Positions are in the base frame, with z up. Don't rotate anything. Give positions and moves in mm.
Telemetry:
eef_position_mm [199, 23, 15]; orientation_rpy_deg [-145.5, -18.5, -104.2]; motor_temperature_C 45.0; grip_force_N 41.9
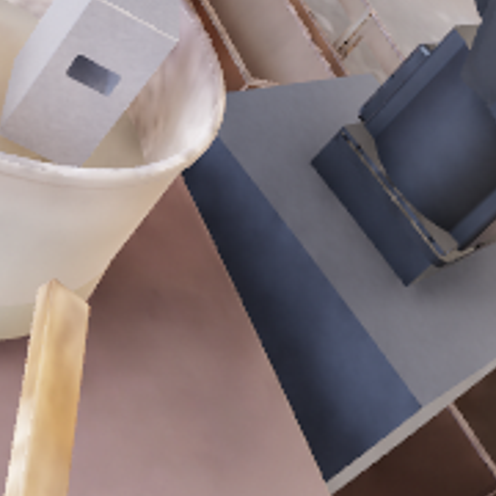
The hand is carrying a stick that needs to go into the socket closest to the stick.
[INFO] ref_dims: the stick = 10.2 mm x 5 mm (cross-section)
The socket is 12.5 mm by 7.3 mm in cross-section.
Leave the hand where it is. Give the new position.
[199, 23, 15]

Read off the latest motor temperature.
45.0 C
